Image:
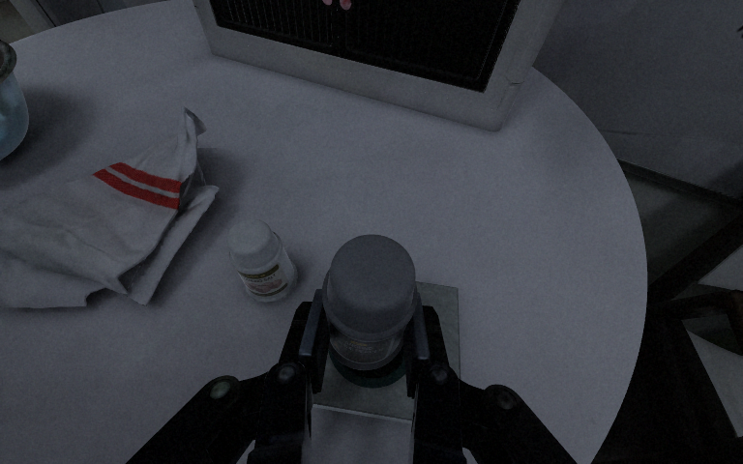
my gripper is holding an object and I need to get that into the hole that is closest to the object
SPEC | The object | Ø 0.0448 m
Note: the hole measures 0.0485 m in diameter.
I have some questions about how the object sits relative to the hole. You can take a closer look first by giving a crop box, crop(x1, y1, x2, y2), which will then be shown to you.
crop(260, 220, 500, 460)
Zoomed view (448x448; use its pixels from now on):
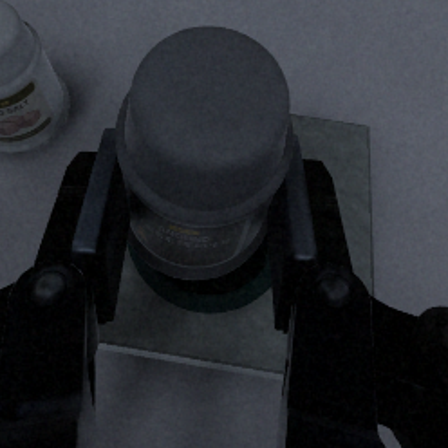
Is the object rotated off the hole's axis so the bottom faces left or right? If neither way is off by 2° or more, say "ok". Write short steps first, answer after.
Bottom at (195, 195)
50 mm back along its center line: (205, 128)
If it were straight, that would be at (204, 124)
The difference has a component of 1.2 px right
At about 4.75 px/mm, that's 1.2 / 4.75 = 0.3 mm
Its rear end leans asin(0.3 / 50) = 0° that way
Answer: ok
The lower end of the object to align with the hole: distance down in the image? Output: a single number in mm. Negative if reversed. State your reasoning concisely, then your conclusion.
Bottom at (195, 195), hole at (210, 217)
Gap along the axis ≈ 36.0 mm
Pushed straight in, it lands at (191, 226)
Its miss has a component of 9.7 px down in the image
Scale that way ≈ 3.0 px/mm
Offset = 9.7 / 3.0 = 3.2 mm
Answer: -3.2
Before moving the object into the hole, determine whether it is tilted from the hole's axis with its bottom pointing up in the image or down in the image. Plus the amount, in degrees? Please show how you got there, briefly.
Bottom at (195, 195)
50 mm back along its center line: (205, 128)
If it were straight, that would be at (204, 124)
The difference has a component of 3.4 px down in the image
At about 4.45 px/mm, that's 3.4 / 4.45 = 0.8 mm
Its rear end leans asin(0.8 / 50) = 1° that way, so its bottom points up in the image
Answer: Up, 1°
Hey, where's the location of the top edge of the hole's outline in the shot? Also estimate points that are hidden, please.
(209, 149)
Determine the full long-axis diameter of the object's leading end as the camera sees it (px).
159 px
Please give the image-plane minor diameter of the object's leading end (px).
154 px
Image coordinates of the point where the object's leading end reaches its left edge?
(117, 193)
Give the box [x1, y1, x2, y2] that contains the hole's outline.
[140, 150, 279, 294]
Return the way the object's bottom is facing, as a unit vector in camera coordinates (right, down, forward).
[-0.06, 0.55, 0.83]
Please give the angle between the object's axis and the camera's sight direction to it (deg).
16°
